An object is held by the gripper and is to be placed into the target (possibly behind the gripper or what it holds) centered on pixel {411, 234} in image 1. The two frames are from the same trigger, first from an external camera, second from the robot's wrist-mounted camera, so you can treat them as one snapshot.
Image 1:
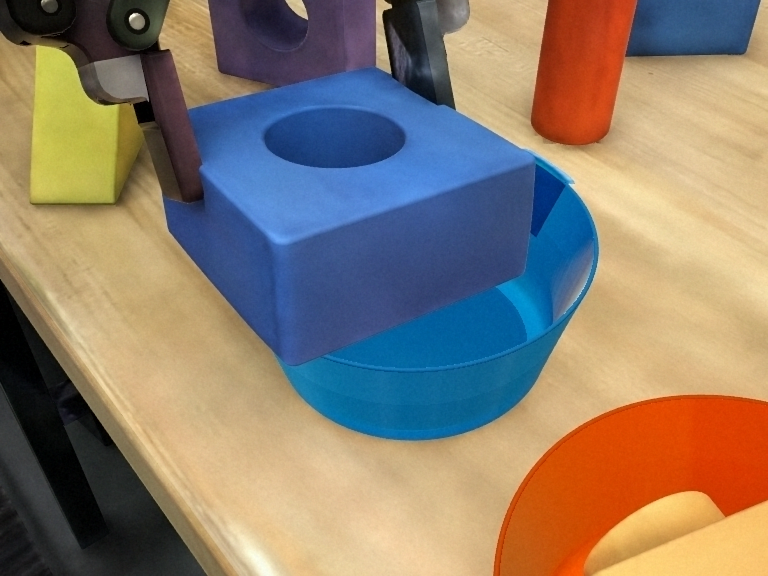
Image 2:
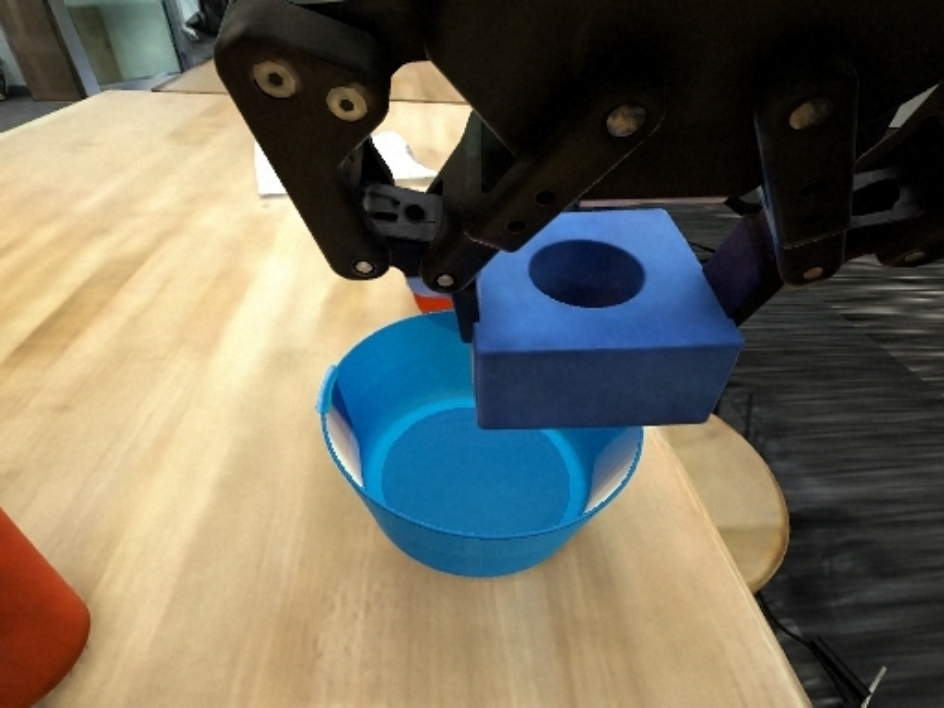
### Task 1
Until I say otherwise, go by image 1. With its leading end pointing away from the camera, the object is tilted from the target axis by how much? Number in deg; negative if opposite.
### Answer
-7.5

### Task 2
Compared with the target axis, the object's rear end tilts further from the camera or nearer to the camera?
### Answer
Further

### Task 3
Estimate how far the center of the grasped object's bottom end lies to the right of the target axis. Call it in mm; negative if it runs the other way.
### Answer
-21.7

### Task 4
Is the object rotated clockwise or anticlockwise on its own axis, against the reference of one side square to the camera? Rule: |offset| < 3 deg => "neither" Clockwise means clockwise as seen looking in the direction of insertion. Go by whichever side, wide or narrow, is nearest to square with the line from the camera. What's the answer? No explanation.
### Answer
Anticlockwise

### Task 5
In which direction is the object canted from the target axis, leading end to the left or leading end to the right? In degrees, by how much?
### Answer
Left, 1.3 deg

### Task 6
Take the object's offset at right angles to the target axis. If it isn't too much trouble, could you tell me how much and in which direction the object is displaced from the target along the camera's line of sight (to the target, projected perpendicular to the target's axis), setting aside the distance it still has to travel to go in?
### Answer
26.7 mm toward the camera
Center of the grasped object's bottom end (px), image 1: (341, 253)
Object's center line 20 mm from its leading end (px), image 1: (339, 193)
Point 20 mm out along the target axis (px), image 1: (411, 184)
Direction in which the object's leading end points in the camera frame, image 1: [0.00, 0.81, 0.58]
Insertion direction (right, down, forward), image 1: [0.02, 0.73, 0.68]
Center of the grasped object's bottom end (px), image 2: (571, 349)
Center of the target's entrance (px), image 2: (484, 396)
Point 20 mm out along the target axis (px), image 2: (488, 355)
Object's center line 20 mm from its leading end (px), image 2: (577, 308)
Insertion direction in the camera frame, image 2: [-0.06, 0.78, 0.62]
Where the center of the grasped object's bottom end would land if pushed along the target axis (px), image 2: (564, 380)
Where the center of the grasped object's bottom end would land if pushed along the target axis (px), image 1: (344, 292)
